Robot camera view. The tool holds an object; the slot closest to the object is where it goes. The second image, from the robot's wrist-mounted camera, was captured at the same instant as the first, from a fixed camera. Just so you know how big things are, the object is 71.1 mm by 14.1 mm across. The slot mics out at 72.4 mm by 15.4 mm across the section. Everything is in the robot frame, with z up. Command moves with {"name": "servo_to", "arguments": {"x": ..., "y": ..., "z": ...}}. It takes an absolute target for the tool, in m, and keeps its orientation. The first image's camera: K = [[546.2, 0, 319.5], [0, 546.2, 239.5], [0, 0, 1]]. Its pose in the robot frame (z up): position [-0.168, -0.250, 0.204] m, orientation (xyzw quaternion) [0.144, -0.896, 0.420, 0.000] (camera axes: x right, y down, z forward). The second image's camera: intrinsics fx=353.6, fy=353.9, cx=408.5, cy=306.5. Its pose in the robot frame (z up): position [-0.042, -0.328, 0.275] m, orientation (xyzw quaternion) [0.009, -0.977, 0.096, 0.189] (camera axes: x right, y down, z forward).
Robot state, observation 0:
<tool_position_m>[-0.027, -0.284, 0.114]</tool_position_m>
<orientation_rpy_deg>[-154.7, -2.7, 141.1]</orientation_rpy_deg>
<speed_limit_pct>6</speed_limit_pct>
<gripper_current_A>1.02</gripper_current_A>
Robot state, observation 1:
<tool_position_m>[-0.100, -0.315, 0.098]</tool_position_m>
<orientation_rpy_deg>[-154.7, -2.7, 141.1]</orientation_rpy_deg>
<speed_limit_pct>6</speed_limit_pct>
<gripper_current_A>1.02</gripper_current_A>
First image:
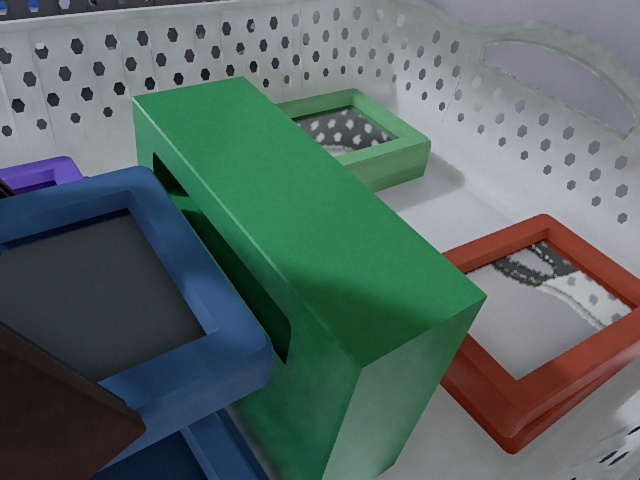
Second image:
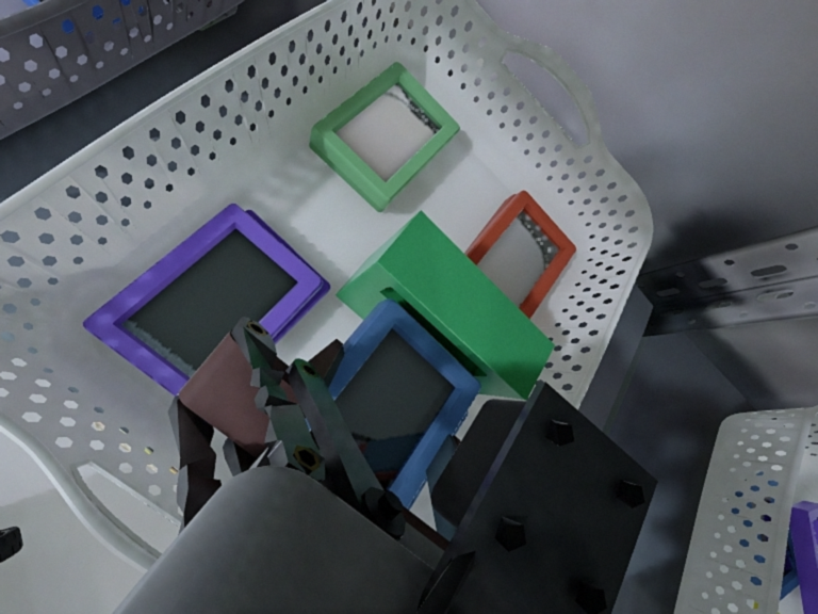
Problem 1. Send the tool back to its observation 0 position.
{"name": "servo_to", "arguments": {"x": -0.027, "y": -0.284, "z": 0.114}}

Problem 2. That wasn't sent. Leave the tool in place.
{"name": "servo_to", "arguments": {"x": -0.100, "y": -0.315, "z": 0.098}}
